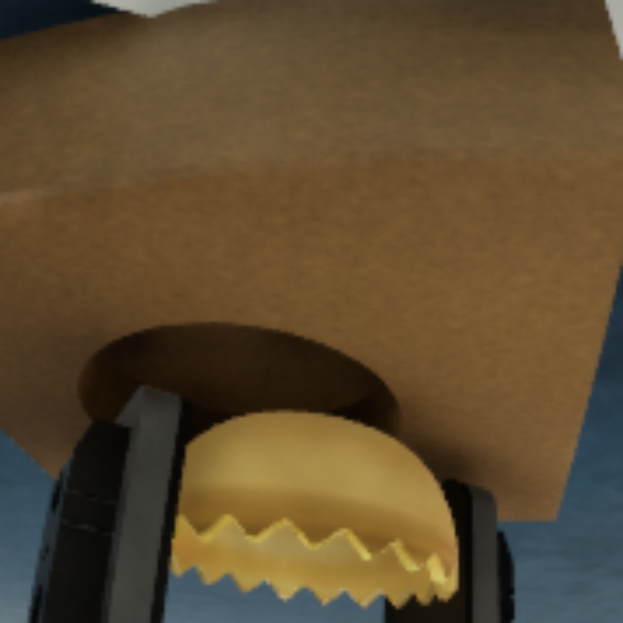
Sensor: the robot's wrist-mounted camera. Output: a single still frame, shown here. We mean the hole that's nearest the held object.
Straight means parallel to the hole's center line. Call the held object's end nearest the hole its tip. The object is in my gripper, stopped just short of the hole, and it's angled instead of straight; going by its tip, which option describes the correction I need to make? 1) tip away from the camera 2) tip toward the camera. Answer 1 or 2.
1

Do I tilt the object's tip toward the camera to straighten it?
No.

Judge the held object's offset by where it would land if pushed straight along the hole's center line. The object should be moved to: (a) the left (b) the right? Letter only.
a

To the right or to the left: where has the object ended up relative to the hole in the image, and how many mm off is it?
To the right, 11.9 mm

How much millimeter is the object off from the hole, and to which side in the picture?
11.9 mm to the right

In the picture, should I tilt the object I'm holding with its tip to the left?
Yes
